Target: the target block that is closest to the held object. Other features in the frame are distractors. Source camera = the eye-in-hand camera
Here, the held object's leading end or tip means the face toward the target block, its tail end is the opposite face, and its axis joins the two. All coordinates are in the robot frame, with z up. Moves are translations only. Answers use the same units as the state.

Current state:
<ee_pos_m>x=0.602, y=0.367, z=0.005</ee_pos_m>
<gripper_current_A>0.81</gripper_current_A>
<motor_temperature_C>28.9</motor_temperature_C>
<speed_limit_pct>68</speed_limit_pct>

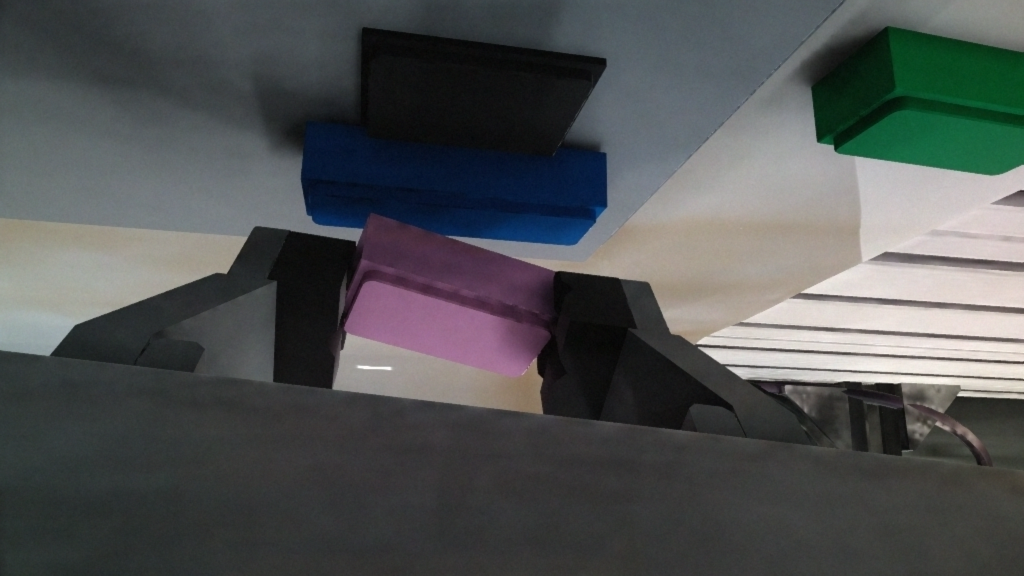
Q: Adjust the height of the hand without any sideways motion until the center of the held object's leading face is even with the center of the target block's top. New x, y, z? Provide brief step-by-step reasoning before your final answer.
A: Now at x=0.602, y=0.367, z=0.005
Move by x=0.000, y=0.000, z=-0.009
x: 0.602 + 0.000 = 0.602
y: 0.367 + 0.000 = 0.367
z: 0.005 - 0.009 = -0.004
Answer: x=0.602, y=0.367, z=-0.004

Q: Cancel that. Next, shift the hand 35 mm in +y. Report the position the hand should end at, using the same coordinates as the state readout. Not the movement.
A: x=0.602, y=0.402, z=0.005

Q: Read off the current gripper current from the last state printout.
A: 0.81 A
